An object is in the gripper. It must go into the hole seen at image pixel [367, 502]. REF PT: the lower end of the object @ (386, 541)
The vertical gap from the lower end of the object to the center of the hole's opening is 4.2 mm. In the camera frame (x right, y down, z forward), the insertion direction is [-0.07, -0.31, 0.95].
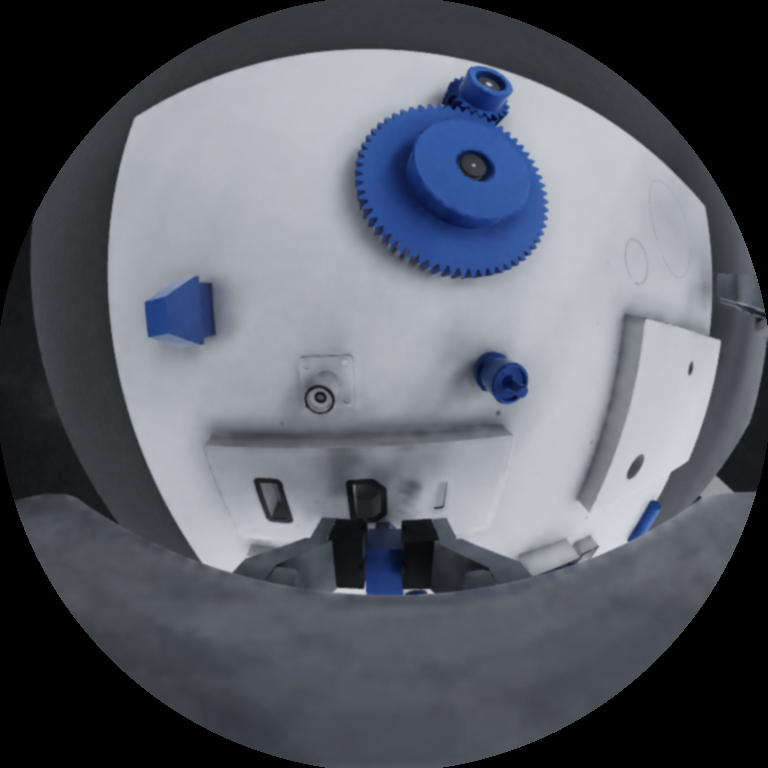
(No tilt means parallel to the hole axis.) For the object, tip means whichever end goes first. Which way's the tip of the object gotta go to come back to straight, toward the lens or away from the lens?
Toward
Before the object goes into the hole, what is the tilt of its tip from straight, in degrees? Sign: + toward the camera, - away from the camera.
-25°
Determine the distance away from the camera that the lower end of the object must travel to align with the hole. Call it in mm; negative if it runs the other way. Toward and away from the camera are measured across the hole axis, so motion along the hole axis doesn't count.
-19
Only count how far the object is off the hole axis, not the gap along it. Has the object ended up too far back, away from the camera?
Yes
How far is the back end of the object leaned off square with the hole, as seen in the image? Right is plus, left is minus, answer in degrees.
-4°
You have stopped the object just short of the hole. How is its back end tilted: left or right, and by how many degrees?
Left, 4°
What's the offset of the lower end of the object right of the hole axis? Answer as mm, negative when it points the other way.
6
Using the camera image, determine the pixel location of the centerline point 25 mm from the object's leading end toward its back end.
(384, 573)
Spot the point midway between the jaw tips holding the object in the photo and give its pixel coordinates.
(384, 536)
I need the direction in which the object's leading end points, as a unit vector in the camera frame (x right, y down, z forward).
[0.02, 0.12, 0.99]
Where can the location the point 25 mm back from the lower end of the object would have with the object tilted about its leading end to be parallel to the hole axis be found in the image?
(391, 593)
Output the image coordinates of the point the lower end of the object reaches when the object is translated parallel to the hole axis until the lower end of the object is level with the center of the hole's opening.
(385, 533)
